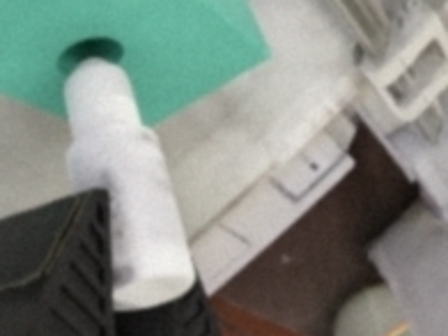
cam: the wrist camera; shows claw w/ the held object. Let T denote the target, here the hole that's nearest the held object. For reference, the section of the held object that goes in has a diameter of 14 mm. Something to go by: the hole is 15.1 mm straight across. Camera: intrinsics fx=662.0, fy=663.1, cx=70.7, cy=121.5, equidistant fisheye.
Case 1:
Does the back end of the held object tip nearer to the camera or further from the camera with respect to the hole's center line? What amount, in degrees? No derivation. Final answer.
6° nearer
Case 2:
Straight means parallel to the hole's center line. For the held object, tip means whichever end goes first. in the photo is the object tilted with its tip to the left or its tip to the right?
right
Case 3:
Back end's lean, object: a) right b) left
b
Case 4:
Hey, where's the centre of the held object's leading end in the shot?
(91, 66)
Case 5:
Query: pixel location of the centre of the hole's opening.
(90, 58)
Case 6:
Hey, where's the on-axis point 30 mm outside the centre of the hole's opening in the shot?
(125, 182)
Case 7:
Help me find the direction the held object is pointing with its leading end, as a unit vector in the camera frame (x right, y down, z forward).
[-0.17, -0.81, 0.55]
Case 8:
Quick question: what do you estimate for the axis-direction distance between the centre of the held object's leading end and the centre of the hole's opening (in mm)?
2
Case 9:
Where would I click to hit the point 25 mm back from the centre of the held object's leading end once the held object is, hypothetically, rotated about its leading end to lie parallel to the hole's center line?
(120, 169)
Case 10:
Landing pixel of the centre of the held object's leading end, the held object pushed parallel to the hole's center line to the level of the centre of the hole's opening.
(89, 59)
